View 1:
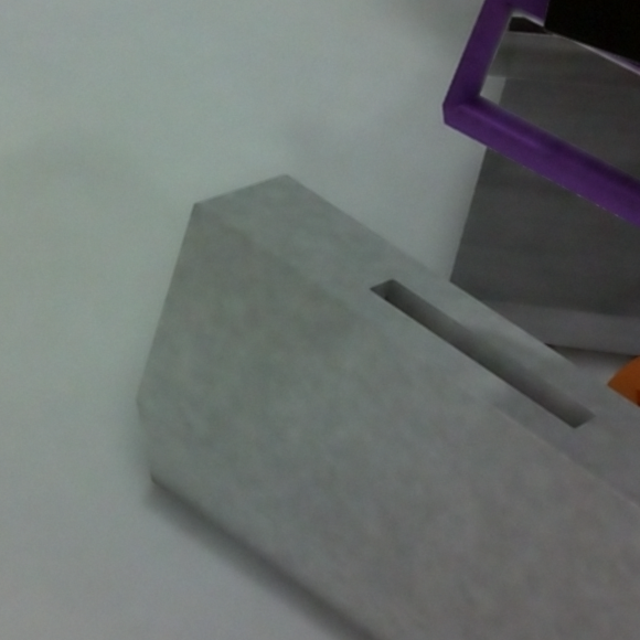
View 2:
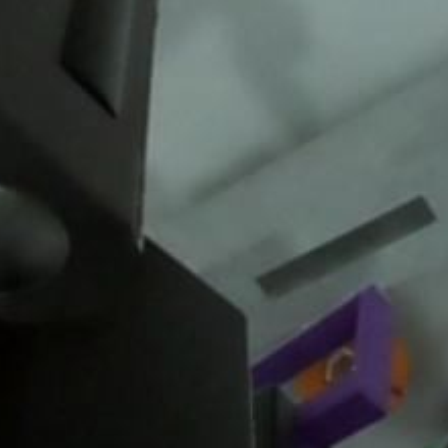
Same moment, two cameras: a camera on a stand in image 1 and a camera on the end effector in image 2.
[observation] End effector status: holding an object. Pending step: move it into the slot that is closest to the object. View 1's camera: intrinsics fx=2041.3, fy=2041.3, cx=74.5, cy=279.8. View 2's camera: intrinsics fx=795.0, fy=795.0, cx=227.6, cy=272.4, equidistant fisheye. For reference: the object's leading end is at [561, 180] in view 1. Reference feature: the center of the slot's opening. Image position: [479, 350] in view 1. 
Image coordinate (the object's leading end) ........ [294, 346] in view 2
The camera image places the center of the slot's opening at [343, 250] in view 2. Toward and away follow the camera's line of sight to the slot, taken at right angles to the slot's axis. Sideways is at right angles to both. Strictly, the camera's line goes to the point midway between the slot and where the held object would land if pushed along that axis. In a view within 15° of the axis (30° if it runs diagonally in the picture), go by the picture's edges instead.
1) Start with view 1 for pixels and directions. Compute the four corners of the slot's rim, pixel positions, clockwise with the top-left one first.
[368, 288], [392, 278], [597, 416], [574, 429]
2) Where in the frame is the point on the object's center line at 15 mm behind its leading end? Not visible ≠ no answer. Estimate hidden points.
[601, 92]
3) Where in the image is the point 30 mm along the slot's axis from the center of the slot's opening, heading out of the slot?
[545, 189]
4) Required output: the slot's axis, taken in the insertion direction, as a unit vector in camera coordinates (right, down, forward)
[-0.22, 0.82, 0.52]
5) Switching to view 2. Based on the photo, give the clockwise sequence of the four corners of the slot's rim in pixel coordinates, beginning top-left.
[253, 279], [422, 194], [438, 220], [270, 301]
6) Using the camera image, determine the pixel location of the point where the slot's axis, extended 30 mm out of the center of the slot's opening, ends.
[332, 339]
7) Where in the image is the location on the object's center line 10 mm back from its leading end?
[285, 385]
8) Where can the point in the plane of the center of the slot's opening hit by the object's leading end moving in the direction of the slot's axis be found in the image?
[313, 241]
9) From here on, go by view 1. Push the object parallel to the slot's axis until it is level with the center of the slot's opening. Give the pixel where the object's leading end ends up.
[483, 373]
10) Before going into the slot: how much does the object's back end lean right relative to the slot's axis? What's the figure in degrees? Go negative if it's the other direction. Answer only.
2
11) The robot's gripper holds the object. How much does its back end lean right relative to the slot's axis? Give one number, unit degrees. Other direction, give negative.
2
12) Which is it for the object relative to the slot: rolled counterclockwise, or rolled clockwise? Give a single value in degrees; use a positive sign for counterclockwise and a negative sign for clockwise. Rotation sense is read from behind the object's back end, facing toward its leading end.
11
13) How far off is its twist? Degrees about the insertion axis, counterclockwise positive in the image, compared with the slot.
+11
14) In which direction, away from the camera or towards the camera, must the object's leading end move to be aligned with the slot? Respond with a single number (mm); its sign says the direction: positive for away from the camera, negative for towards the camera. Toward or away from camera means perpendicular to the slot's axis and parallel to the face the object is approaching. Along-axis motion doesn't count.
6
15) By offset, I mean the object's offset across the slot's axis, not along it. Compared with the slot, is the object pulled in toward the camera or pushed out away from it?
Pulled in
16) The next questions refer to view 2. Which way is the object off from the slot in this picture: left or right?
left
